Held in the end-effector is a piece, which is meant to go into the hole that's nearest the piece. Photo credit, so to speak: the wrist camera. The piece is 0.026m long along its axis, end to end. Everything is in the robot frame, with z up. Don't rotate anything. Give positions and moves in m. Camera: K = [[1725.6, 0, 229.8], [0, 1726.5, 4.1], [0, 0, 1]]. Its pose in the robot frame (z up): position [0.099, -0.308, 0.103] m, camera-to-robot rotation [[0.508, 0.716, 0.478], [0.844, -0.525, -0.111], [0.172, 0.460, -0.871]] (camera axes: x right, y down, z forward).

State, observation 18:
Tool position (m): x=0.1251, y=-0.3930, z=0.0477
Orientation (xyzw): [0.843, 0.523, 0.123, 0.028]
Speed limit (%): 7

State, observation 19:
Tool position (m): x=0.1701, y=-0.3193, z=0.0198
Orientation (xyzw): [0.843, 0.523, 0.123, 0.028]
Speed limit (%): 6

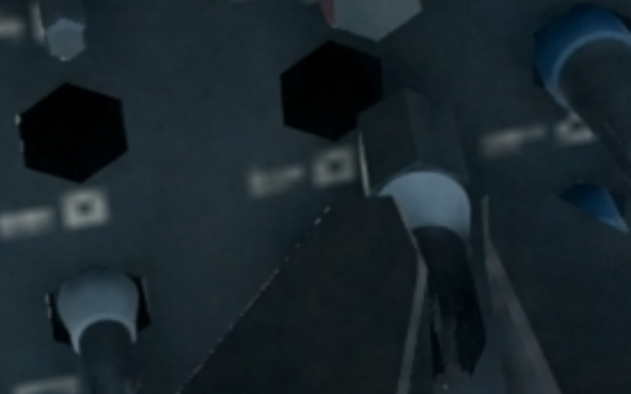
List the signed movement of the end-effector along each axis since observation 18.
x=0.0450, y=0.0737, z=-0.0279

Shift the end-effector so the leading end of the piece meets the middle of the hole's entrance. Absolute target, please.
x=0.1663, y=-0.3222, z=0.0171
